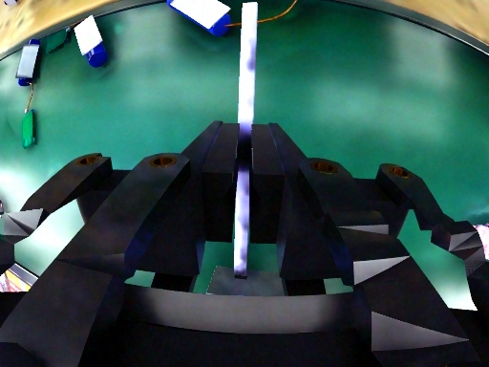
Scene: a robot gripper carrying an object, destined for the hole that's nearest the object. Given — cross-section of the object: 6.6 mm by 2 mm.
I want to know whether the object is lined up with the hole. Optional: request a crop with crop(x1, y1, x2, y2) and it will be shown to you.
crop(200, 210, 300, 310)
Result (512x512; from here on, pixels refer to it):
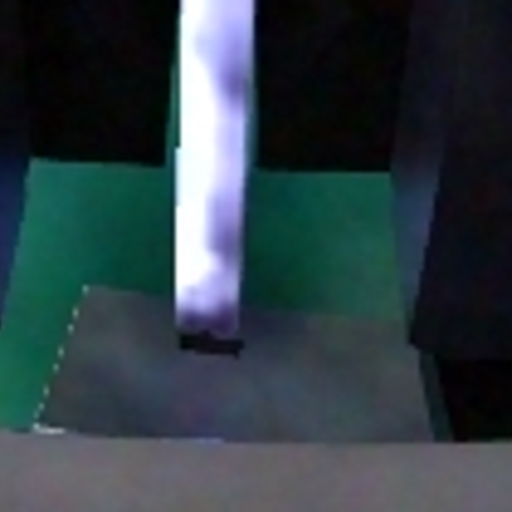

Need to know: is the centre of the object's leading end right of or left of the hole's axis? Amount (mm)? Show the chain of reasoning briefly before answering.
Leading end at (207, 326), hole at (208, 344)
Gap along the axis ≈ 2.7 mm
Pushed straight in, it lands at (207, 343)
Its miss has a component of 1.6 px left
Scale that way ≈ 8.92 px/mm
Offset = 1.6 / 8.92 = 0.2 mm
=> 0.2 mm left

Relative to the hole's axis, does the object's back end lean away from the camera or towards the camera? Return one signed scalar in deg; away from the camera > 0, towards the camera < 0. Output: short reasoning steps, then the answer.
Leading end at (207, 326)
30 mm back along its center line: (215, 88)
If it were straight, that would be at (213, 100)
The difference has a component of 12.2 px away from the camera
At about 5.43 px/mm, that's 12.2 / 5.43 = 2.2 mm
Its back end leans asin(2.2 / 30) = 4° that way, so its leading end points towards the camera
=> 4

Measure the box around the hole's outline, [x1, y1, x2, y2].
[173, 332, 243, 357]

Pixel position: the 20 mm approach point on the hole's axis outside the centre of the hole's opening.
(212, 204)

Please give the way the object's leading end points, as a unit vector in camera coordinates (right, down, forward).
[-0.04, 0.95, 0.30]

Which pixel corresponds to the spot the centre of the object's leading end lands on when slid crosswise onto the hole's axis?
(209, 327)
